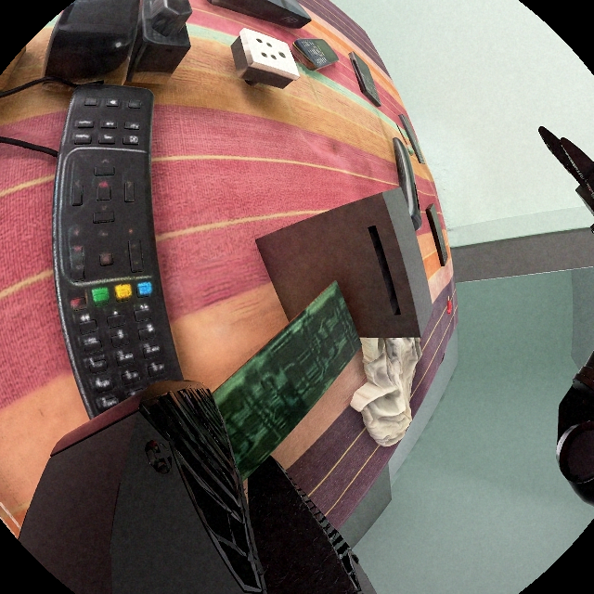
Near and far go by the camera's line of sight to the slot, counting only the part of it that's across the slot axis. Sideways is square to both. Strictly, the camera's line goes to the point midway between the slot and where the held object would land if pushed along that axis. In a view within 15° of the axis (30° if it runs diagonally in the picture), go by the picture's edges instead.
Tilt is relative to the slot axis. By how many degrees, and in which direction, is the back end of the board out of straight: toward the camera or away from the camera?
10°, away from the camera

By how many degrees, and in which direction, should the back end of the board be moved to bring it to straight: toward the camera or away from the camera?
10°, toward the camera

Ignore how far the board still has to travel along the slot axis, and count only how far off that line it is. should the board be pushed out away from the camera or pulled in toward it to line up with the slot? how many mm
pulled in toward the camera, 28 mm

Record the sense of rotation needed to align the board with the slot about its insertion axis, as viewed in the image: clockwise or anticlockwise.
anticlockwise

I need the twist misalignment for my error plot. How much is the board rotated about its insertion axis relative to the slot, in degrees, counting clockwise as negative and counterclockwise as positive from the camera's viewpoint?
-2°

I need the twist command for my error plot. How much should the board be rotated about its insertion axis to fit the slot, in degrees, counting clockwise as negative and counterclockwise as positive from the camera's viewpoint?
2°
